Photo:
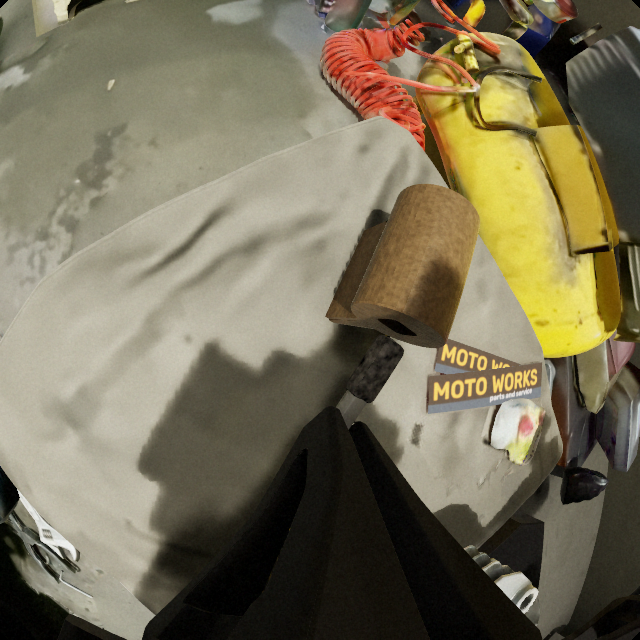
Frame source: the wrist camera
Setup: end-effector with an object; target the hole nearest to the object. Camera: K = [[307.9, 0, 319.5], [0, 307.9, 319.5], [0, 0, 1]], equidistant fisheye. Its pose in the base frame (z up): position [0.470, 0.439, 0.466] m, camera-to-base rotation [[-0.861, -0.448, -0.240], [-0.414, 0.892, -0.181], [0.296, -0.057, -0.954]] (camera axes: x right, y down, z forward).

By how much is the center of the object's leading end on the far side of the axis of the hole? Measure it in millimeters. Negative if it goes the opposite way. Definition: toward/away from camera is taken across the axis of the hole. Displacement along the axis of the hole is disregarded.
-5.3
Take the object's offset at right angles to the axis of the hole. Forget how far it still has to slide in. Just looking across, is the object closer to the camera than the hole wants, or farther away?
closer
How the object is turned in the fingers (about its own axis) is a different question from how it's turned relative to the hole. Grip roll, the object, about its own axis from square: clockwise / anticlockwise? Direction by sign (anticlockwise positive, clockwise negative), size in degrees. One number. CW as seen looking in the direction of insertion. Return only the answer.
-14
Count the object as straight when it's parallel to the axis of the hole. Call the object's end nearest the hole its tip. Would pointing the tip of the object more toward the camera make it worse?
Yes
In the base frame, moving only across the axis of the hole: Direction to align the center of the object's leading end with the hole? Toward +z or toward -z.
-z
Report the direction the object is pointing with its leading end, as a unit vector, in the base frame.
[-0.11, -0.98, 0.16]
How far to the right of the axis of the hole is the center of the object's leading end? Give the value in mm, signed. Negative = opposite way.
0.4
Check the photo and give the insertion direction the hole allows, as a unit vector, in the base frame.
[0.00, -1.00, 0.00]
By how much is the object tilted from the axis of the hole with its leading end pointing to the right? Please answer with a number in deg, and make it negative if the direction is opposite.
10
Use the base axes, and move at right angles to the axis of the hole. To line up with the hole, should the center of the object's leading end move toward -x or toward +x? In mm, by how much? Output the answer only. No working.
2.2 mm -x
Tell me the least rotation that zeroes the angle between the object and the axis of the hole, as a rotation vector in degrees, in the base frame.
[9, 0, 6]
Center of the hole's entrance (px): (397, 327)
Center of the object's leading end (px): (393, 340)
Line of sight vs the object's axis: 83 degrees
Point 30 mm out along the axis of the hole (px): (359, 415)
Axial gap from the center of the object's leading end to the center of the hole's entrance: 5.7 mm
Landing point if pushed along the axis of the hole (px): (399, 323)
